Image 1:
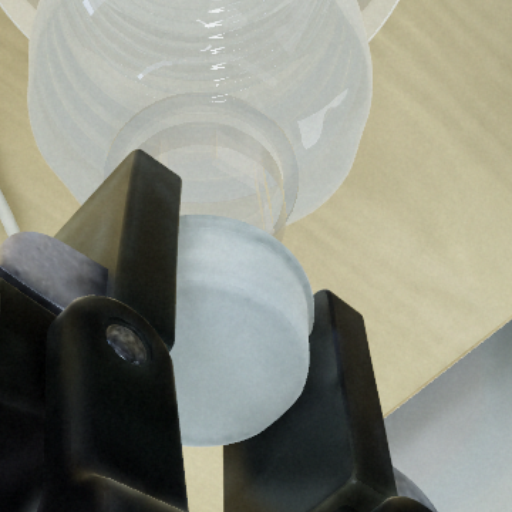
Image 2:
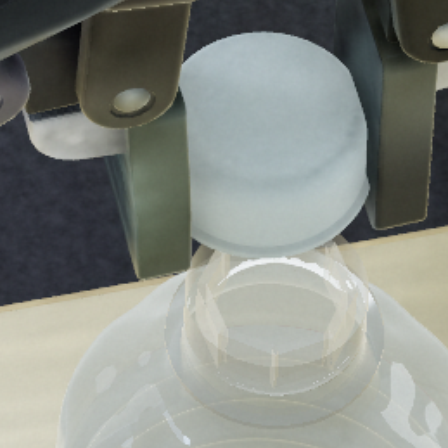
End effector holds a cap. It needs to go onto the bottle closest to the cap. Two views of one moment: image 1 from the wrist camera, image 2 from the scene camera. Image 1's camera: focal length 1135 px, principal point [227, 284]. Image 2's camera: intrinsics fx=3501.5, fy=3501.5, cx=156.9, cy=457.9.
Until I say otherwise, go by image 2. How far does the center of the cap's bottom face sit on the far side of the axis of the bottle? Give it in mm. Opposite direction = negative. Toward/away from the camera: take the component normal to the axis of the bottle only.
1
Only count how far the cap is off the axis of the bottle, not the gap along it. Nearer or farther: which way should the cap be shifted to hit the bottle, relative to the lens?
Nearer
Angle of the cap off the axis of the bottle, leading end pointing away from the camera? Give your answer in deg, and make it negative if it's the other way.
2
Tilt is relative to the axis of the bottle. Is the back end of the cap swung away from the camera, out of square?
No
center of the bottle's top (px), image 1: [202, 221]
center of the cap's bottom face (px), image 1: [200, 309]
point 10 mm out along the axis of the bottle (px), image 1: [202, 258]
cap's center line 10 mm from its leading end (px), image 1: [198, 358]
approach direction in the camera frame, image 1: [-0.03, -0.57, 0.82]
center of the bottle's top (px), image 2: [277, 287]
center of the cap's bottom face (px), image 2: [262, 165]
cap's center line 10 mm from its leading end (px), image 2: [263, 122]
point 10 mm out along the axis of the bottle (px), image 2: [279, 246]
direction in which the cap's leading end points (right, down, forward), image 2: [0.01, 0.48, 0.88]
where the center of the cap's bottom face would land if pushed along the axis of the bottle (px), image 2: [256, 277]
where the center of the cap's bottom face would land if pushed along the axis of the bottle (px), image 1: [199, 203]
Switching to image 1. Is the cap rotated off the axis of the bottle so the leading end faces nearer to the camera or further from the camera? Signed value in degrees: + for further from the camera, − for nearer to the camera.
-1
